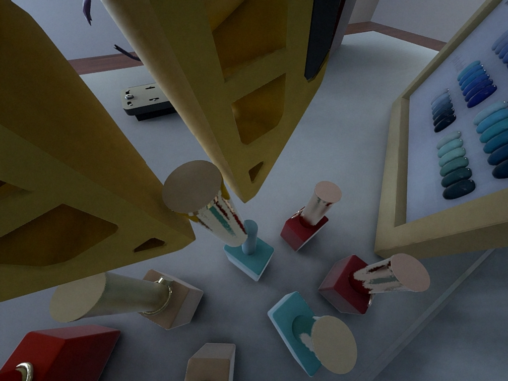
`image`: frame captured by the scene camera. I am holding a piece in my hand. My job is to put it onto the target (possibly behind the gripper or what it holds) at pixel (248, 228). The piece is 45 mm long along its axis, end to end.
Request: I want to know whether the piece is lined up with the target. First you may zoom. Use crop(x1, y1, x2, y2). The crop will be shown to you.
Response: crop(180, 170, 280, 270)
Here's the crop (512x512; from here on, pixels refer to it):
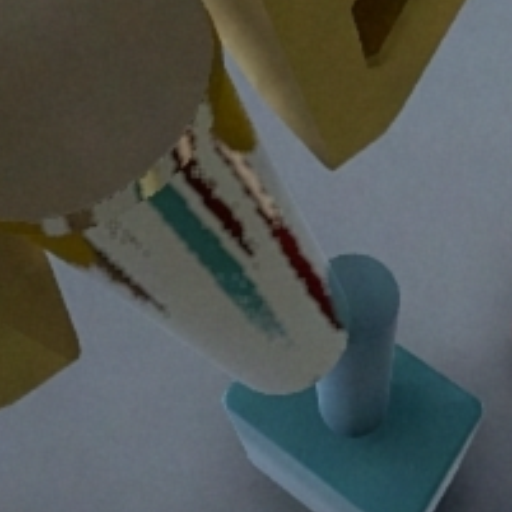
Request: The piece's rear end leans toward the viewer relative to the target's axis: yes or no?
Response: yes
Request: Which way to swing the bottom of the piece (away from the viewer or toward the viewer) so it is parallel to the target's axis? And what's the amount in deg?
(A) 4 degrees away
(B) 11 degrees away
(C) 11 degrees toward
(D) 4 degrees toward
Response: D
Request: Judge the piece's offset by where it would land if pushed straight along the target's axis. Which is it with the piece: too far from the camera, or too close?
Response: Too close to the camera, 3 mm.
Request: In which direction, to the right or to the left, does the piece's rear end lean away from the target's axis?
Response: left
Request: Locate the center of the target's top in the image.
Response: (352, 297)
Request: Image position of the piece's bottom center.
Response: (283, 324)
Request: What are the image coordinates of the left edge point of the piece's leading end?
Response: (217, 336)
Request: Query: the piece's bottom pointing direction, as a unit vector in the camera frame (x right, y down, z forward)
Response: [0.13, 0.49, 0.86]
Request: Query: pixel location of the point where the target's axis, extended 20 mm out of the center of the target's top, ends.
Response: (351, 201)
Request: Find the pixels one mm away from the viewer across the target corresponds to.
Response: 9.7
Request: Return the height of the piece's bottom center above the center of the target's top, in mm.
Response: 3
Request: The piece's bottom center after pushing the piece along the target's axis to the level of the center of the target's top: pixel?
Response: (286, 335)
